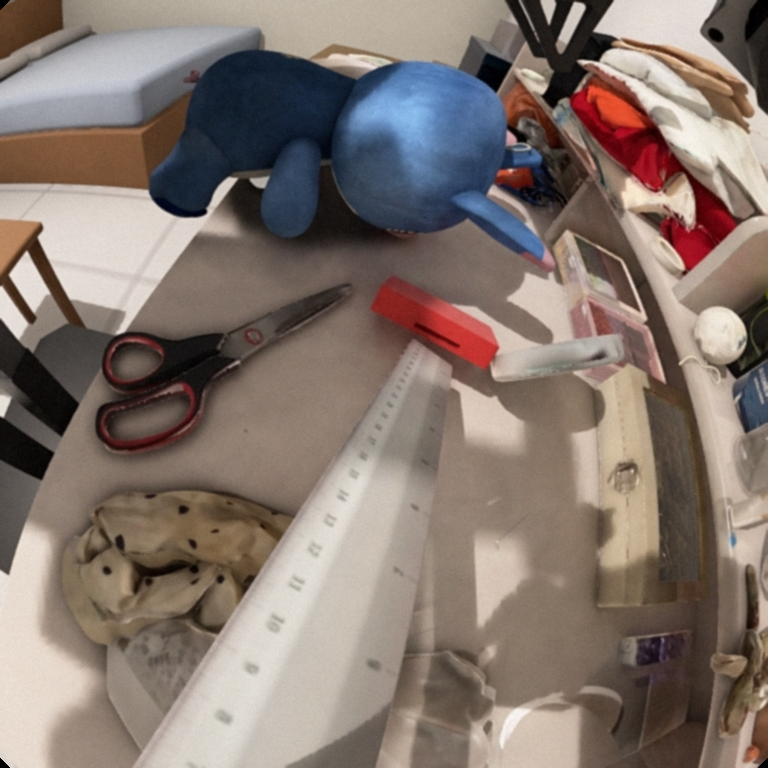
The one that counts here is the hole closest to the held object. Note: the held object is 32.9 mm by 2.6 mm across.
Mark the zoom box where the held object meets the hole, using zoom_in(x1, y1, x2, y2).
zoom_in(330, 280, 500, 450)
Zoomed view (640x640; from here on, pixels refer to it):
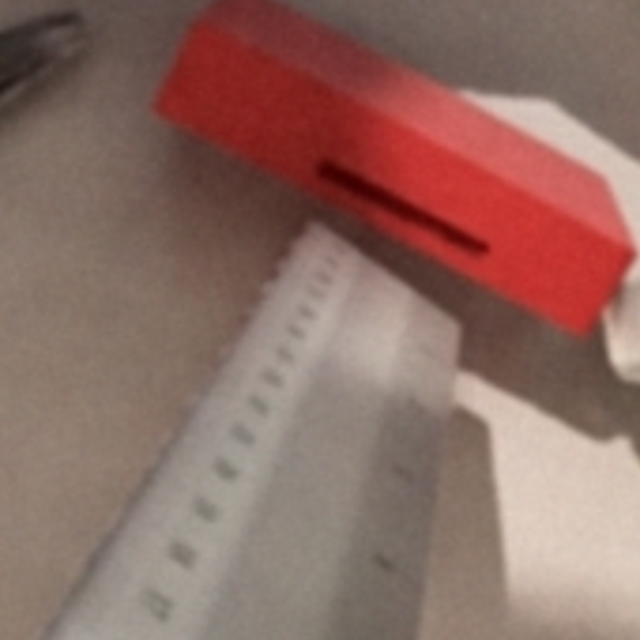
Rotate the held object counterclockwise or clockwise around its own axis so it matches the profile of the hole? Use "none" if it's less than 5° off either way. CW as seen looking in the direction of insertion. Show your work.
Across its leading end, its midline runs from x=307, y=222 to x=458, y=330
Matched to the hole, that would run from x=301, y=231 to x=464, y=321
So it's rolled about 7° clockwise
So: Counterclockwise
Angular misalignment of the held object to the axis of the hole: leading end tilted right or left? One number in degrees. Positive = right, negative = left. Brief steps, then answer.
Leading end at x=383, y=276
50 mm back along its center line: x=353, y=363
If it were straight, that would be at x=370, y=390
The difference has a component of 19.8 px left
At about 6.98 px/mm, that's 19.8 / 6.98 = 2.8 mm
Its back end leans asin(2.8 / 50) = 3° that way, so its leading end points right
So: 3
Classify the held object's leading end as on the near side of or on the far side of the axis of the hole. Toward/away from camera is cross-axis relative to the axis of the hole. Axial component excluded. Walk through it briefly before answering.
Leading end at x=383, y=276, hole at x=403, y=209
Gap along the axis ≈ 2.1 mm
Pushed straight in, it lands at x=383, y=272
Its miss has a component of 64.8 px to the far side
Scale that way ≈ 5.38 px/mm
Offset = 64.8 / 5.38 = 12.0 mm
So: Far side
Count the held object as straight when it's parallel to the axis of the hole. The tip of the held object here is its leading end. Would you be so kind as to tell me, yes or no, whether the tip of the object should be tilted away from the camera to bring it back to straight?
No
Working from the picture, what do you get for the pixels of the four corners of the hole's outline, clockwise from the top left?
x=322, y=156, x=491, y=246, x=482, y=261, x=314, y=173
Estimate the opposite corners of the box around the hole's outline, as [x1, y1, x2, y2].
[314, 156, 491, 261]
